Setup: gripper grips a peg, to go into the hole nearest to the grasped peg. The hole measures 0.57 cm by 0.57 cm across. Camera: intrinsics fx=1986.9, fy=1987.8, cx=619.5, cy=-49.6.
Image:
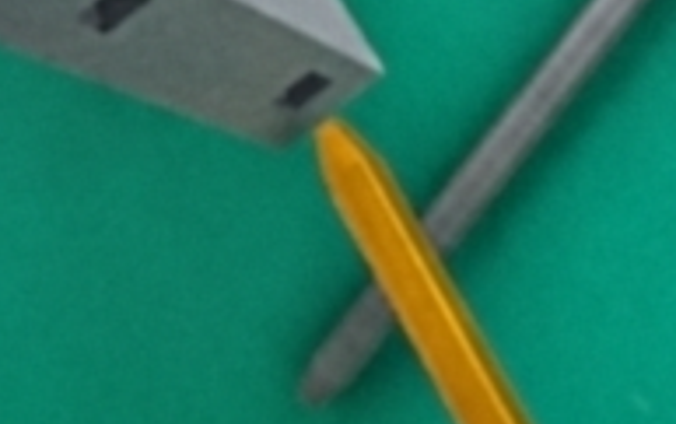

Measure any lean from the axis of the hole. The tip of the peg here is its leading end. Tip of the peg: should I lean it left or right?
Left.
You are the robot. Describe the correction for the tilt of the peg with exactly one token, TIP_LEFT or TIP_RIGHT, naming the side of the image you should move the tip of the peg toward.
TIP_LEFT
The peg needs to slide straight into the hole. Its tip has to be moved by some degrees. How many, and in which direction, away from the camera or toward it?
6 degrees, away from the camera.
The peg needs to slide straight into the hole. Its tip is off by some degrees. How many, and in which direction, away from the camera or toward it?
6 degrees, toward the camera.
